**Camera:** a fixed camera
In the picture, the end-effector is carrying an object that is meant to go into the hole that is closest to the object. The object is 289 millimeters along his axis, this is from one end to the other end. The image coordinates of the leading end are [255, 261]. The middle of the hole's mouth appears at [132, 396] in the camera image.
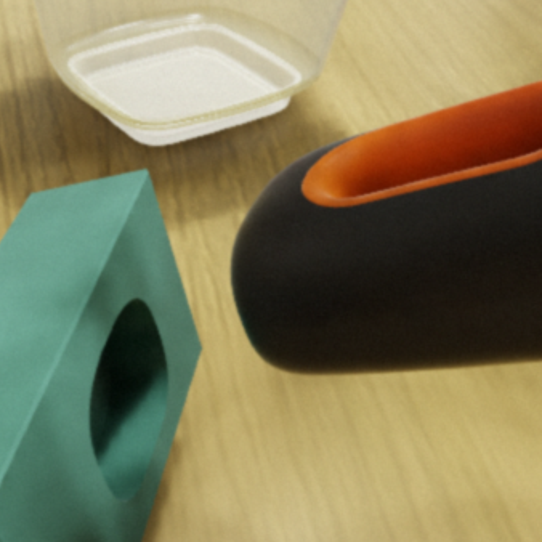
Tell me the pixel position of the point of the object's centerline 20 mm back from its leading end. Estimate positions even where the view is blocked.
[390, 246]
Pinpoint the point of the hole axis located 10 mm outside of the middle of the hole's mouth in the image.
[187, 392]
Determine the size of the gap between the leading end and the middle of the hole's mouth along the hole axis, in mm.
24
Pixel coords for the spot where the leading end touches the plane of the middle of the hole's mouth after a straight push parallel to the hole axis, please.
[112, 282]
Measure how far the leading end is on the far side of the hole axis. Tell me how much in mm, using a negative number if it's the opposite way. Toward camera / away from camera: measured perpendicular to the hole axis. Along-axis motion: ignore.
-4
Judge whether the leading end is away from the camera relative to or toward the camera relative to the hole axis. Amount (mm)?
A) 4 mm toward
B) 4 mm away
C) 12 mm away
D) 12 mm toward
A
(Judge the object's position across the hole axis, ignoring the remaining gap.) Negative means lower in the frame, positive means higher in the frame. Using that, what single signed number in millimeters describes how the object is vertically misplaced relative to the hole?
+19 mm
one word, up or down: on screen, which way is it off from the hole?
up
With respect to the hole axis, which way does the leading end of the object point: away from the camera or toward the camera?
away
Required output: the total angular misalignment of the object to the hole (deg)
11
